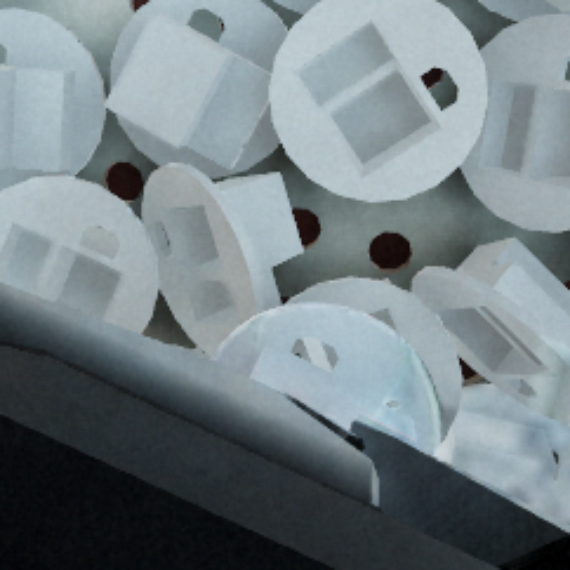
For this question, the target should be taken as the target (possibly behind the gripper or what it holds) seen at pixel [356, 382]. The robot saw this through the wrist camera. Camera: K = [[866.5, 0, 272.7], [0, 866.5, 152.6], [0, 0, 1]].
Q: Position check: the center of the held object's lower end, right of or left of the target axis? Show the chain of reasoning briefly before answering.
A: Leading end at [317, 413], target at [356, 382]
Gap along the axis ≈ 18.4 mm
Pushed straight on, it lands at [323, 366]
Its miss has a component of 33.6 px left
Scale that way ≈ 6.28 px/mm
Offset = 33.6 / 6.28 = 5.4 mm
So: left
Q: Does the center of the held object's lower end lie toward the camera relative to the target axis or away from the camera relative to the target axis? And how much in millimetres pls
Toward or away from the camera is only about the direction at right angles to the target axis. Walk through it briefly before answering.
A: Leading end at [317, 413], target at [356, 382]
Gap along the axis ≈ 18.4 mm
Pushed straight on, it lands at [323, 366]
Its miss has a component of 12.9 px toward the camera
Scale that way ≈ 6.03 px/mm
Offset = 12.9 / 6.03 = 2.1 mm
So: toward, 2.1 mm
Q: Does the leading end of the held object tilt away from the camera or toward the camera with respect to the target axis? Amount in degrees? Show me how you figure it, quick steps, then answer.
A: Leading end at [317, 413]
10 mm back along its center line: [312, 450]
If it were straight, that would be at [314, 445]
The difference has a component of 5.2 px away from the camera
At about 7.48 px/mm, that's 5.2 / 7.48 = 0.7 mm
Its tail end leans asin(0.7 / 10) = 4° that way, so its leading end points toward the camera
So: toward, 4 degrees
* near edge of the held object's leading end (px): [324, 299]
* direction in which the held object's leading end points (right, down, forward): [0.12, -0.18, 0.98]
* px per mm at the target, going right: 6.3
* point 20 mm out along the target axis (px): [355, 436]
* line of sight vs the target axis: 21 degrees
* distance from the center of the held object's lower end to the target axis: 5.8 mm
